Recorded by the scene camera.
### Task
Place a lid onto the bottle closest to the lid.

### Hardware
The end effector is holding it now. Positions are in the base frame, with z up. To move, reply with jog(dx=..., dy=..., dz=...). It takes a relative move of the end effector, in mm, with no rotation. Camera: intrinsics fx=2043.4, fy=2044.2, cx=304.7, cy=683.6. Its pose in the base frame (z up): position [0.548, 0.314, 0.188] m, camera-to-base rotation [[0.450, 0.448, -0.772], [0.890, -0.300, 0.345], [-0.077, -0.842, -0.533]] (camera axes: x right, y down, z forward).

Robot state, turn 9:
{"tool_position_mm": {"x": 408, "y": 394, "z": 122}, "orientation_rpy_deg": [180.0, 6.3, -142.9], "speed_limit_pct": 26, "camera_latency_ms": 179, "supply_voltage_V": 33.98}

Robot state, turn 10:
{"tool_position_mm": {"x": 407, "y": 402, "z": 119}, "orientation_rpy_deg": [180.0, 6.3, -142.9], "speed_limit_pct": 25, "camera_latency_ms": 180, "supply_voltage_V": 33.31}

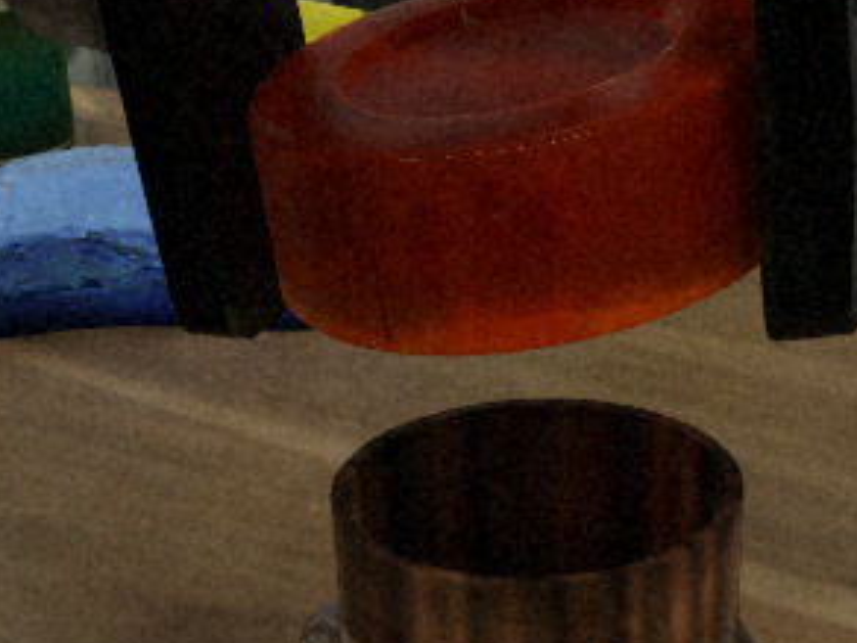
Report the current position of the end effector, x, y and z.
{"x": 407, "y": 402, "z": 119}
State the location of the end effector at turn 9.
{"x": 408, "y": 394, "z": 122}
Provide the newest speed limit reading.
25%
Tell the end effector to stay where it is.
jog(dx=0, dy=0, dz=0)
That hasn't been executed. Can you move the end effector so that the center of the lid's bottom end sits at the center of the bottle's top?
jog(dx=1, dy=-1, dz=-23)
